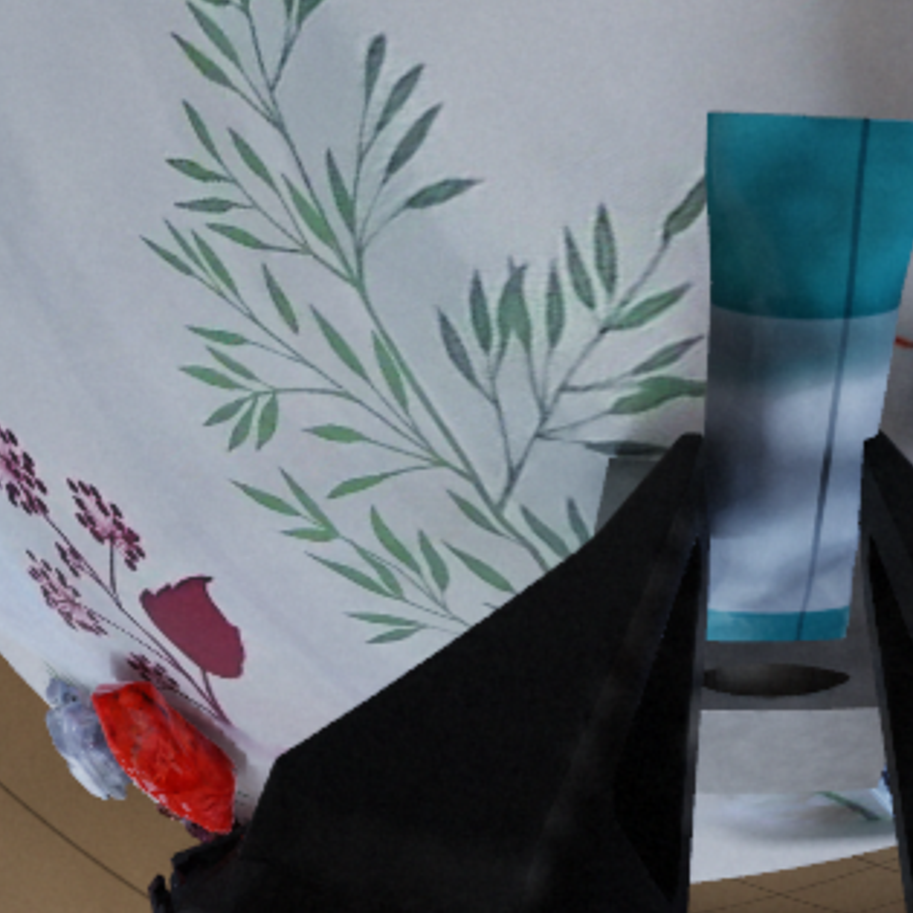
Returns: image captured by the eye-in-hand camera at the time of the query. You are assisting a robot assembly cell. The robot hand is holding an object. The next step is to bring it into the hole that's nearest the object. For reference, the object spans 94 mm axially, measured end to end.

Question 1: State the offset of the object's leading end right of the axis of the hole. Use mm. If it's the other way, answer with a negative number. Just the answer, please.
-0.5

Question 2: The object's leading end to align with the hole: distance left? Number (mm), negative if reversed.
-0.5

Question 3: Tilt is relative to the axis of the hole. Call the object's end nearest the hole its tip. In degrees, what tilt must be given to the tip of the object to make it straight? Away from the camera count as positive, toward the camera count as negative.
-4.9°

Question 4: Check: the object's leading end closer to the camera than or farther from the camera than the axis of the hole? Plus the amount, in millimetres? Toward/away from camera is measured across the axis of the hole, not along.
2.9 mm closer
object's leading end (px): (771, 639)
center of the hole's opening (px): (769, 680)
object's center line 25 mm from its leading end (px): (781, 551)
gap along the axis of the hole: 16.8 mm
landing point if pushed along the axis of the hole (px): (765, 691)
